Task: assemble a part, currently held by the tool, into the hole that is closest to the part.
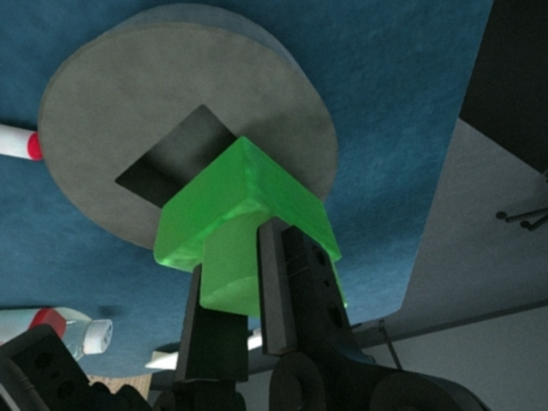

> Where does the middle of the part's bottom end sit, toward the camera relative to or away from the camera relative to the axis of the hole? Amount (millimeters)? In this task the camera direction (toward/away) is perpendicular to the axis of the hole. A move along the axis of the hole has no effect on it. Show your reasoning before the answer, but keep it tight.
Leading end at (247, 203), hole at (209, 187)
Gap along the axis ≈ 5.8 mm
Pushed straight in, it lands at (246, 196)
Its miss has a component of 8.5 px away from the camera
Scale that way ≈ 1.33 px/mm
Offset = 8.5 / 1.33 = 6.4 mm
Answer: away, 6.4 mm

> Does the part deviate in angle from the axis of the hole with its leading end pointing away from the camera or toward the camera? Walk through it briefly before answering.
If it were straight, the part would be seen about 46° from end-on
It's seen about 49° from end-on
Its rear end leans 49 - 46 = 3° away from the camera, so its leading end points toward the camera
Answer: toward

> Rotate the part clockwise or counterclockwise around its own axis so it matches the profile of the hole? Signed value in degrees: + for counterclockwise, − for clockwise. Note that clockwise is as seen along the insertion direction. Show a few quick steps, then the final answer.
Across its leading end, its midline runs from (212, 228) to (289, 173)
Matched to the hole, that would run from (208, 226) to (293, 176)
So it's rolled about 6° counterclockwise
Answer: -6

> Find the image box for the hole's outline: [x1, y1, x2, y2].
[112, 102, 289, 238]

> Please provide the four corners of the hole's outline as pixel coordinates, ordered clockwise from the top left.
(112, 181), (202, 102), (289, 192), (213, 238)

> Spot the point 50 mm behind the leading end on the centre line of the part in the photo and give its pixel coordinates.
(255, 293)

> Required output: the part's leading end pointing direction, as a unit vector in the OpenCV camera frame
[-0.14, -0.76, 0.64]

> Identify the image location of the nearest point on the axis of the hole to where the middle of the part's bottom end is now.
(208, 195)

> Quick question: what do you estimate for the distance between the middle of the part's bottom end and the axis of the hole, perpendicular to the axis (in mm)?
21.2 mm
